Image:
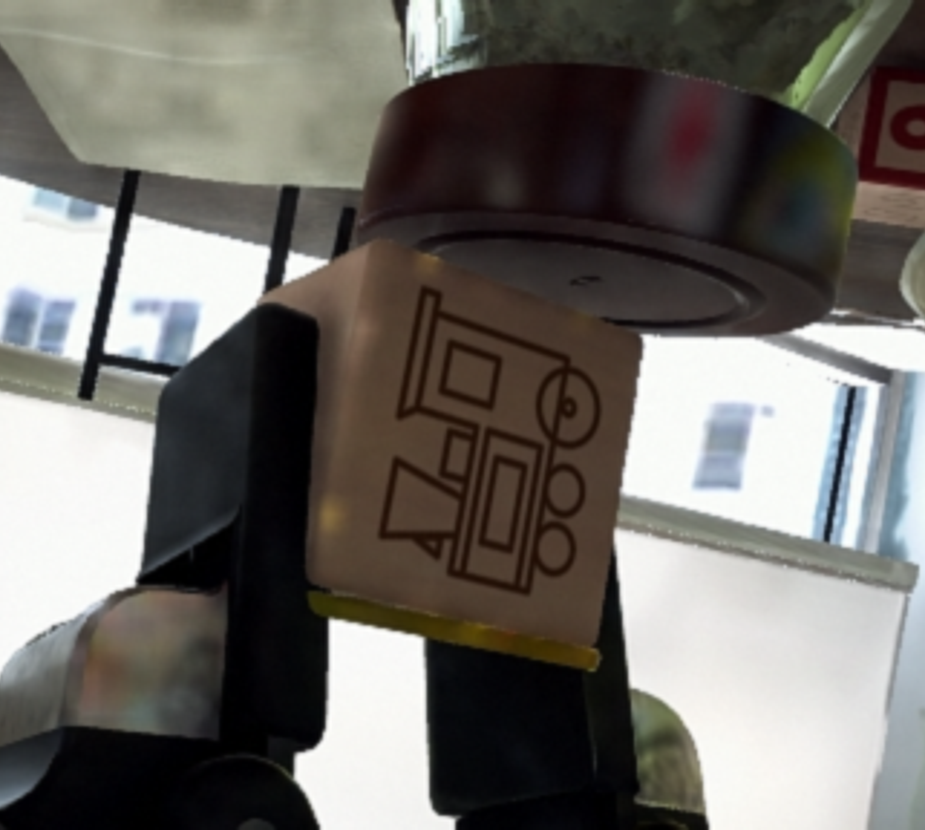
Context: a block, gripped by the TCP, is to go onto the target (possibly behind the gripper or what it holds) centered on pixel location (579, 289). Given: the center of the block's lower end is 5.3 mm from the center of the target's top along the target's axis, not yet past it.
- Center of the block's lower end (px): (437, 312)
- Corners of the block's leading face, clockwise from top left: (251, 295), (377, 231), (658, 333), (480, 369)
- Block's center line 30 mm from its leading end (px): (373, 622)
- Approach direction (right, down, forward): [0.21, -0.98, 0.07]
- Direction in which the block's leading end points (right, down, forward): [0.22, -0.96, 0.16]
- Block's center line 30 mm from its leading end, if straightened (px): (375, 621)
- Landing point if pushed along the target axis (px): (448, 260)
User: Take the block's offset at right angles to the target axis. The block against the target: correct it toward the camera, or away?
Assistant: away
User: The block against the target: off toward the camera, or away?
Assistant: toward the camera
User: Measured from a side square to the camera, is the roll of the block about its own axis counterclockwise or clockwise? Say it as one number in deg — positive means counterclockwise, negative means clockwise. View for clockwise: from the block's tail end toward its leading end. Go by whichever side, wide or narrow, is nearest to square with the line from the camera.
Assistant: -26
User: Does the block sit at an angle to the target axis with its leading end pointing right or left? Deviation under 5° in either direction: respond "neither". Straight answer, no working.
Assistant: neither
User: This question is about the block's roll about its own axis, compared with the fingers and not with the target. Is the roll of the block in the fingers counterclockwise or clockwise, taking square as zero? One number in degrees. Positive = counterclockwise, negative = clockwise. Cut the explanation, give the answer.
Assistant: 10
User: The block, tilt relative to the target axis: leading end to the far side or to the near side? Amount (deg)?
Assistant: Far side, 5°
